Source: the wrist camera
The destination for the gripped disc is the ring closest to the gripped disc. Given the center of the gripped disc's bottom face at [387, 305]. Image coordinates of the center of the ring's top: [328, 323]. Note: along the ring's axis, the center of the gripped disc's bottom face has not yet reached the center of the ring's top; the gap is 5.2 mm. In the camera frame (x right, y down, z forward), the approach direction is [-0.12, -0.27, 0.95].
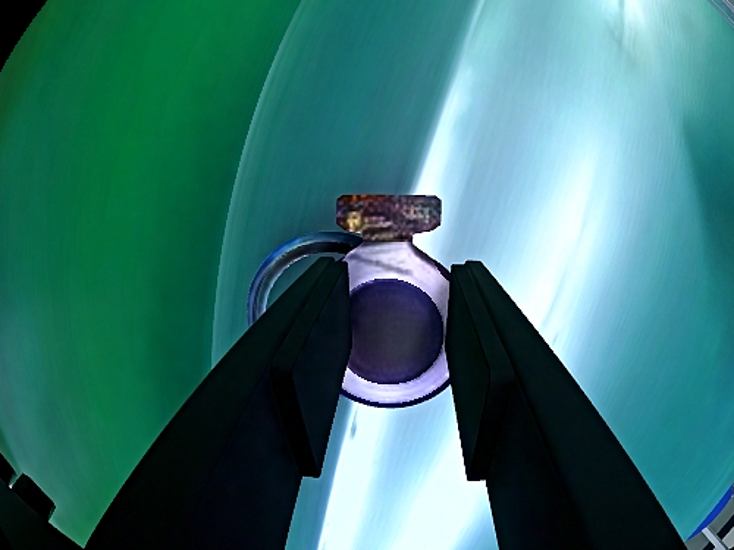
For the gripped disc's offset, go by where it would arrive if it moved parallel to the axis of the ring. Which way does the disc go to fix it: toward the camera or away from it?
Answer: Away from the camera, 10.4 mm.
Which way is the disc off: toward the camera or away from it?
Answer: Toward the camera, 10.4 mm.
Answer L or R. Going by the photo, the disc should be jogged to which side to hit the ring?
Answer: L
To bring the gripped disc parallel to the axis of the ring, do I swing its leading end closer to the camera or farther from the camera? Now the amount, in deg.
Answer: 1° closer
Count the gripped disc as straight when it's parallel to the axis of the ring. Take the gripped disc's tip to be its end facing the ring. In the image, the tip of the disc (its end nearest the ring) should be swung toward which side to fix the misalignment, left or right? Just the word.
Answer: left
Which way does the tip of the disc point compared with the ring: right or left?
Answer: Right
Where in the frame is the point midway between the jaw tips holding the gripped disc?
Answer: [398, 306]
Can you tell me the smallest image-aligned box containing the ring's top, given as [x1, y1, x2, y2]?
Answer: [245, 232, 418, 399]
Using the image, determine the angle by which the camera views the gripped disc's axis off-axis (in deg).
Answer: 15
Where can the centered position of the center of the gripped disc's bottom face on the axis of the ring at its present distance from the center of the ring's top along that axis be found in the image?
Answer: [325, 330]
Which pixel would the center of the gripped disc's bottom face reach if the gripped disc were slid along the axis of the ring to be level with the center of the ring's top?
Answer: [387, 299]
